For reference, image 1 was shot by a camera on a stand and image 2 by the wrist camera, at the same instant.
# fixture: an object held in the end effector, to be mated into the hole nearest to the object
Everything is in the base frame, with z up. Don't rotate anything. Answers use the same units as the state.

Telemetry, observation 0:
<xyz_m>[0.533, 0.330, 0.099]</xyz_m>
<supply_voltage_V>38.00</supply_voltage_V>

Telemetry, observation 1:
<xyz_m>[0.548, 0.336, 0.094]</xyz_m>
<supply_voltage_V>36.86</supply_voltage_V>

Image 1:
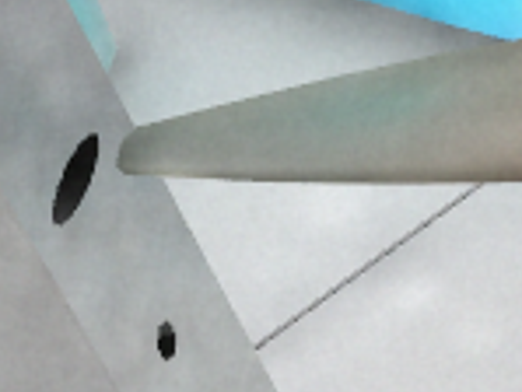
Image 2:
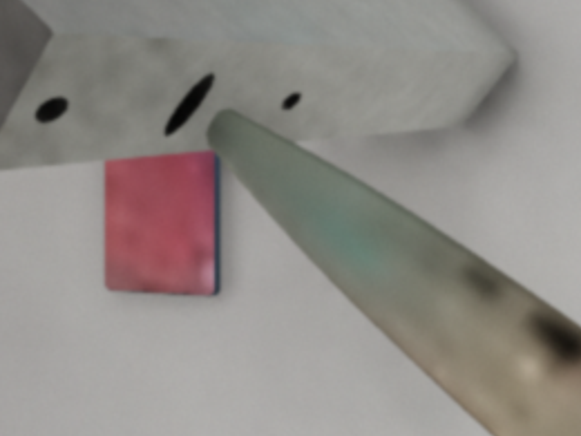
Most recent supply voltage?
36.86 V
